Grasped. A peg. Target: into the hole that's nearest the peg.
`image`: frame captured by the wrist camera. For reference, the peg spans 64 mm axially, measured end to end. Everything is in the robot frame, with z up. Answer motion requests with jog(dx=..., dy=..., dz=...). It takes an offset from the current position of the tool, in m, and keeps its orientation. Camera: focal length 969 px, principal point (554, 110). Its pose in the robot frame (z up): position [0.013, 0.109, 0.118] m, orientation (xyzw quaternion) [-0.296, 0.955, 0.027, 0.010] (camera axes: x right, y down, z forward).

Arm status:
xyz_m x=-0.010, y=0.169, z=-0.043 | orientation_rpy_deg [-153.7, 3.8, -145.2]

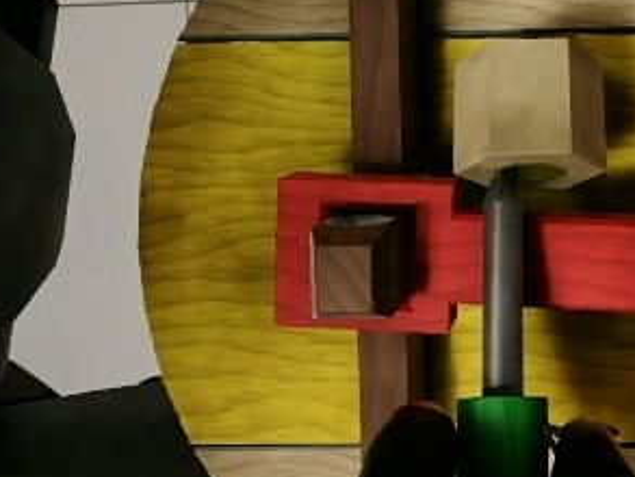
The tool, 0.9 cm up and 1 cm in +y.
jog(dx=0.000, dy=0.010, dz=0.009)
